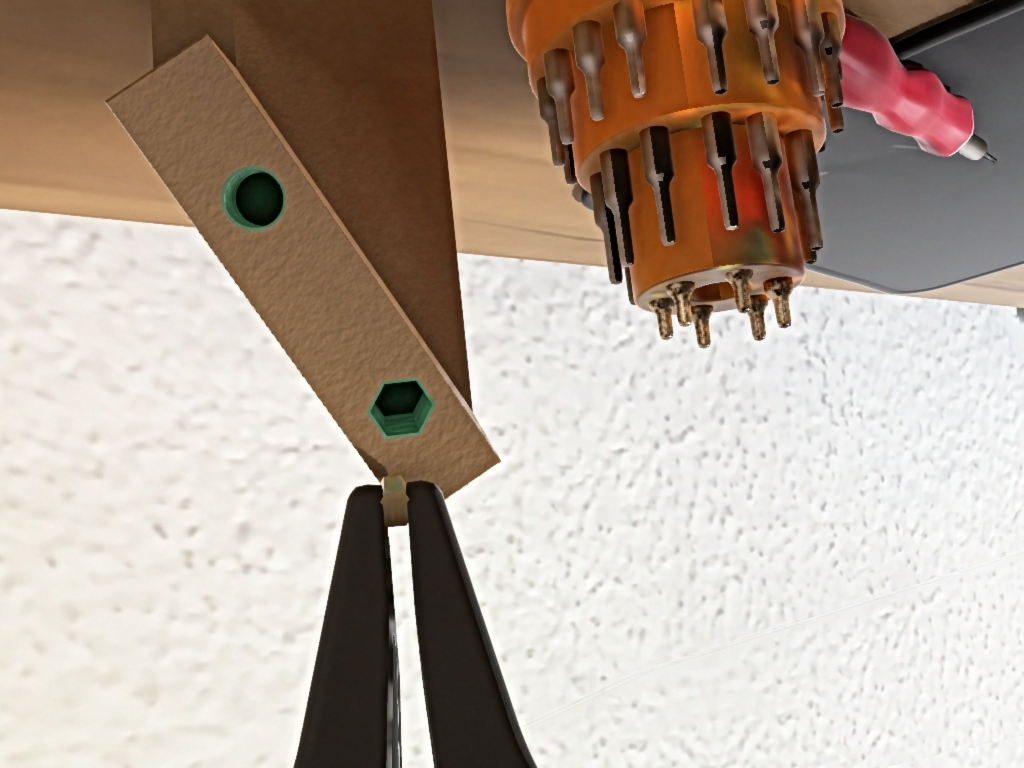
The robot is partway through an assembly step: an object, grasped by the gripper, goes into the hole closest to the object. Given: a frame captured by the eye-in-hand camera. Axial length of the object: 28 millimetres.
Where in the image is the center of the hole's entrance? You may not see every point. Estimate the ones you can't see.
(401, 408)
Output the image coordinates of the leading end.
(392, 480)
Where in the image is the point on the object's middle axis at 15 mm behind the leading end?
(393, 494)
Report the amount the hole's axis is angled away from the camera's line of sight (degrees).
10
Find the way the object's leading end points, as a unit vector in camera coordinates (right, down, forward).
[-0.12, -0.02, 0.99]
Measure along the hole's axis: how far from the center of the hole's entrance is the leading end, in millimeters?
Hard to tell when looking along the axis: roughly 0 to 7 mm. A look from the side would help.
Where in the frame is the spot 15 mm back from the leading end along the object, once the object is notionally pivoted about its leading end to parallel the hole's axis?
(396, 511)
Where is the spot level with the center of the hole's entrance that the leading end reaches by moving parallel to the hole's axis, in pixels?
(392, 479)
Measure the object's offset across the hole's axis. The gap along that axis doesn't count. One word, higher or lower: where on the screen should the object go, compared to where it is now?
higher
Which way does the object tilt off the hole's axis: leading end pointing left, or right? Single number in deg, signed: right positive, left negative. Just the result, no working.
1
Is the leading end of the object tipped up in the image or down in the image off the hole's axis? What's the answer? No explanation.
down
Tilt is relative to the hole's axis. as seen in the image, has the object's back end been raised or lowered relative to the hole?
it's been raised.
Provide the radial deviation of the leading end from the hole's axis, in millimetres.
9.4
